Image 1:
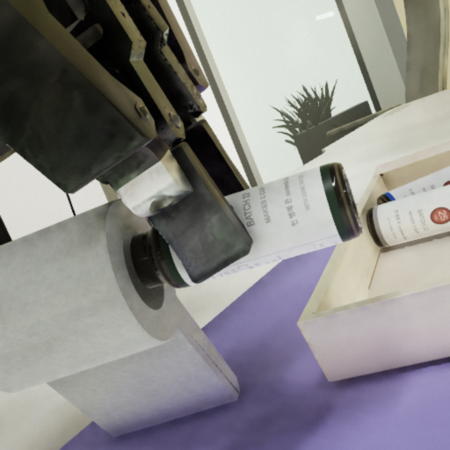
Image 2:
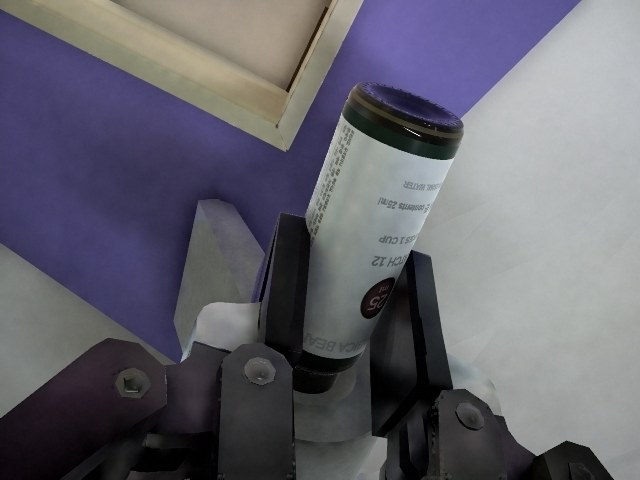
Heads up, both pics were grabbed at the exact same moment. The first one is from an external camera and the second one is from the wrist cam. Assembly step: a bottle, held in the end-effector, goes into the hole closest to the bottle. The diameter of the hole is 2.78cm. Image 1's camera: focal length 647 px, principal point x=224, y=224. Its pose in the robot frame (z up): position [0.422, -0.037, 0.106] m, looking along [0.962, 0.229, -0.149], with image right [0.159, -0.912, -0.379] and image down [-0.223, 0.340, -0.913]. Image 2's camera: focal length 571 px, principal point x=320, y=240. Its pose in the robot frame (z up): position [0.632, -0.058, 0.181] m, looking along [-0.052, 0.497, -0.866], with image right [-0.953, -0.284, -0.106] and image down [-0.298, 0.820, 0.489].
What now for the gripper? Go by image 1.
Swing the bottle's rear end 3 degrees up in the image, pivoting on its leading end. Shift the bottle 3 mm down in the image. Then slide it straight in.
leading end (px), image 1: x=143, y=261
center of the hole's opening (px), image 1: x=144, y=269
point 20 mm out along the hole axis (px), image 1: x=199, y=249
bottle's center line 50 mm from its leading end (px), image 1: x=288, y=217
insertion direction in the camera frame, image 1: [-0.91, 0.34, 0.23]
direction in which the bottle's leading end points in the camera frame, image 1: [-0.93, 0.28, 0.25]
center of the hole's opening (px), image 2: x=304, y=362
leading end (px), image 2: x=302, y=366
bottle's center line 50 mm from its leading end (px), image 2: x=374, y=192
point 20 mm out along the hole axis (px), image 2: x=327, y=302
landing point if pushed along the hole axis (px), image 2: x=301, y=368
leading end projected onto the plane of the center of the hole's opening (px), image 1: x=141, y=261
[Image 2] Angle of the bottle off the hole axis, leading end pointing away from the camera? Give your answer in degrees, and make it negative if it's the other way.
-3
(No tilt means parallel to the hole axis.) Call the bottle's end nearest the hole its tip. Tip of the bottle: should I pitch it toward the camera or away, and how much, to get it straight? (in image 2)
Away, 3°
